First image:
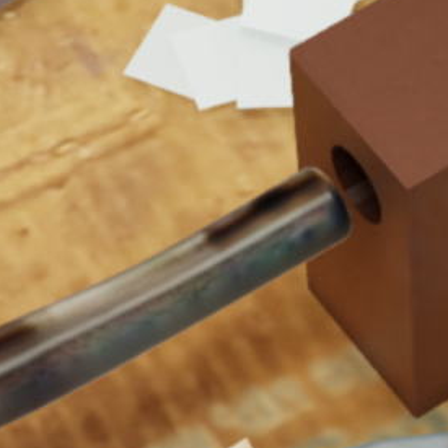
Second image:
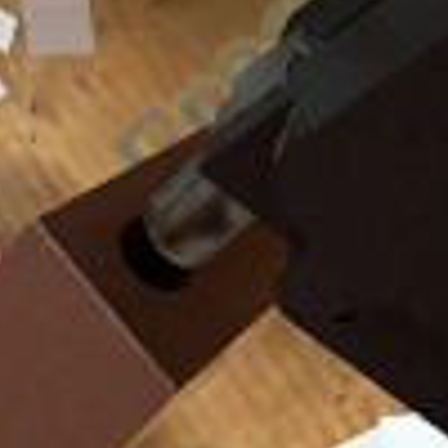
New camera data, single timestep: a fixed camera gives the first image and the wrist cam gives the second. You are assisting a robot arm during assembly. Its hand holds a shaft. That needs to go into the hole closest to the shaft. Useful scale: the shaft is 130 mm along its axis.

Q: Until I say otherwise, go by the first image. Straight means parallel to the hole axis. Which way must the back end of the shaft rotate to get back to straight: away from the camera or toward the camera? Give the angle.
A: Toward the camera, 3°

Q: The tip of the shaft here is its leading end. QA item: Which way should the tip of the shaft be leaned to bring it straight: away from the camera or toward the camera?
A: The tip should be leaned 3° away from the camera.

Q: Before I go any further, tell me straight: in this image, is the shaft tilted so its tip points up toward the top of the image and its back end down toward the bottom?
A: No

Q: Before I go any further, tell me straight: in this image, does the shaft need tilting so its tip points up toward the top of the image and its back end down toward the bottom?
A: Yes
